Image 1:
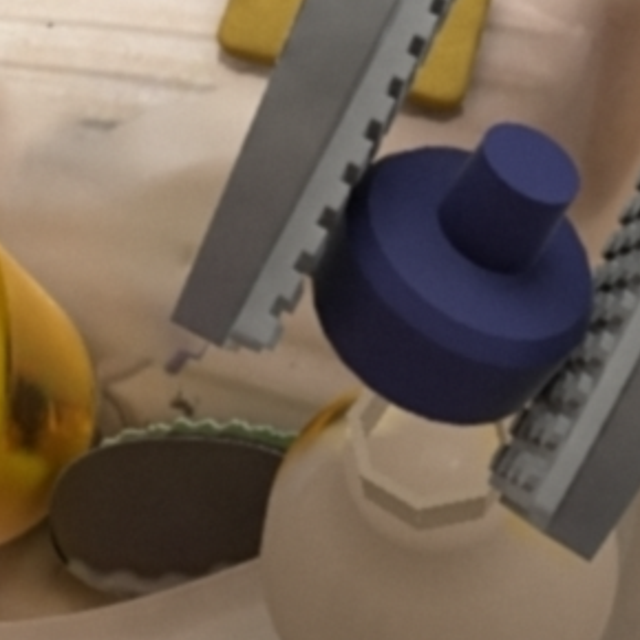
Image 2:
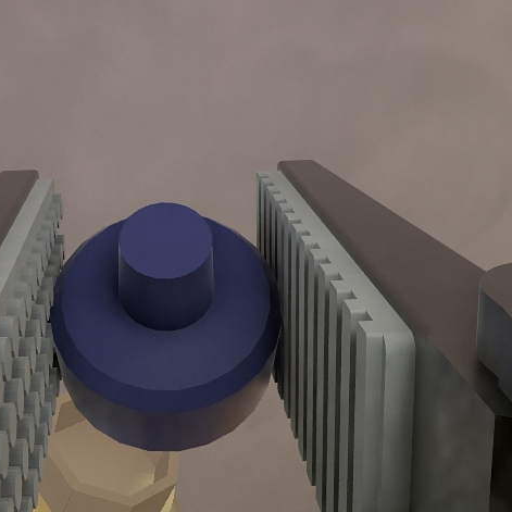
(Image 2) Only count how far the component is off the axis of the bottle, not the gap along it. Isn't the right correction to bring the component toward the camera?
No
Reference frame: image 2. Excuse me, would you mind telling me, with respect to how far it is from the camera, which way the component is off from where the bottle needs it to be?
Too near the camera
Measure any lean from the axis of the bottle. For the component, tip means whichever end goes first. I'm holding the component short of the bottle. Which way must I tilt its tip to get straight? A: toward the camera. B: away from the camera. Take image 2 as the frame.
A
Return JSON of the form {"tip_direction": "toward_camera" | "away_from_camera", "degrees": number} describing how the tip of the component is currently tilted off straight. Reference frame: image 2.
{"tip_direction": "away_from_camera", "degrees": 23}
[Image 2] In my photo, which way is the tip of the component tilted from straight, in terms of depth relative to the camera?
Away from the camera
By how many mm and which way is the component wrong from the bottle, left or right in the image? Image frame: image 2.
1 mm right
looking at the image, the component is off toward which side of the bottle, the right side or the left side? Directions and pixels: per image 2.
the right side
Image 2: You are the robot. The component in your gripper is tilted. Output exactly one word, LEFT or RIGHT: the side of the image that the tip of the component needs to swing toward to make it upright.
LEFT
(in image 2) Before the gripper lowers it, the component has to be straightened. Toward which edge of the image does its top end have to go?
Right
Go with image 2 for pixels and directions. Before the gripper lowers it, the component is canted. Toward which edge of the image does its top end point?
Left
